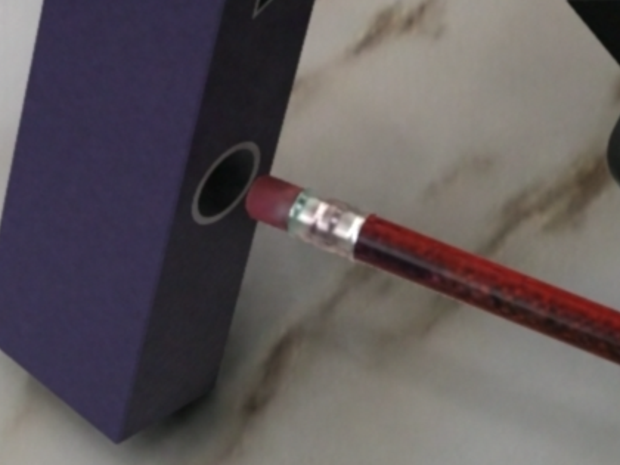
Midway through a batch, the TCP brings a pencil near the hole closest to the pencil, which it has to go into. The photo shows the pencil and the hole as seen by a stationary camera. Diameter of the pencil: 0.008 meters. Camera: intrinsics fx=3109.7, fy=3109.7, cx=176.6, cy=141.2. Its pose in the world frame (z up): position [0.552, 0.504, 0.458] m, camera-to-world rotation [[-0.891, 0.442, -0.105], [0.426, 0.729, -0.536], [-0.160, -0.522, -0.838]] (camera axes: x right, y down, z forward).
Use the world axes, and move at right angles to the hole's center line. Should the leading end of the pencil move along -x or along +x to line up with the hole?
+x
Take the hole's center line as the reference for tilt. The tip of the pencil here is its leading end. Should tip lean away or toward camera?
away
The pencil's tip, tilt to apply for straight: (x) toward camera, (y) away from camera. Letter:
y
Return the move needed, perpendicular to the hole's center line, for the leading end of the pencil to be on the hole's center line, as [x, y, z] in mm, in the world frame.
[1.9, 0.7, 2.0]
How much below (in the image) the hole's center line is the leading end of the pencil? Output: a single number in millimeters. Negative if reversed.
-1.3
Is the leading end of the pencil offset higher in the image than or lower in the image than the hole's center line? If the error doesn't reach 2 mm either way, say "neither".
neither
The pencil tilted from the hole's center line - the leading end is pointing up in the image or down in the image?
down
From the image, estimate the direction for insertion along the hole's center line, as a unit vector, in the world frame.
[0.35, -0.94, 0.00]
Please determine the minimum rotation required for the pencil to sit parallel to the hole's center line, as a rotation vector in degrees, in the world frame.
[0, 0, -15]
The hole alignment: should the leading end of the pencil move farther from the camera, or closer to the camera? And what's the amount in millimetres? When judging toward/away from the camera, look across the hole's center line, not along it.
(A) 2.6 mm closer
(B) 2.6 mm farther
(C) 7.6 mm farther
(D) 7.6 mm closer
A
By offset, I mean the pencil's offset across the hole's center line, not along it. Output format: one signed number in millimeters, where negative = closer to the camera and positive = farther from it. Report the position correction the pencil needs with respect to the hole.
-2.6
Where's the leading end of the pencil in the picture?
[254, 193]
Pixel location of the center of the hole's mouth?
[226, 183]
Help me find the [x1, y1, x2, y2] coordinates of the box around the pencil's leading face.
[243, 172, 266, 215]
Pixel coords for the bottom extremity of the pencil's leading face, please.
[245, 215]
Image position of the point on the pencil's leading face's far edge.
[261, 199]
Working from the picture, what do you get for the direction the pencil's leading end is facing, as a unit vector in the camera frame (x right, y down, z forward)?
[-0.86, -0.34, 0.38]
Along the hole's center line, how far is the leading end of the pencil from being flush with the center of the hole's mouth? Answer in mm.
3.8 mm
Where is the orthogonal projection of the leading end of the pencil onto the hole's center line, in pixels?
[243, 196]
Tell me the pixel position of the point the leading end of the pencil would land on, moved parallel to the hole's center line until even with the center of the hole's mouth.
[237, 180]
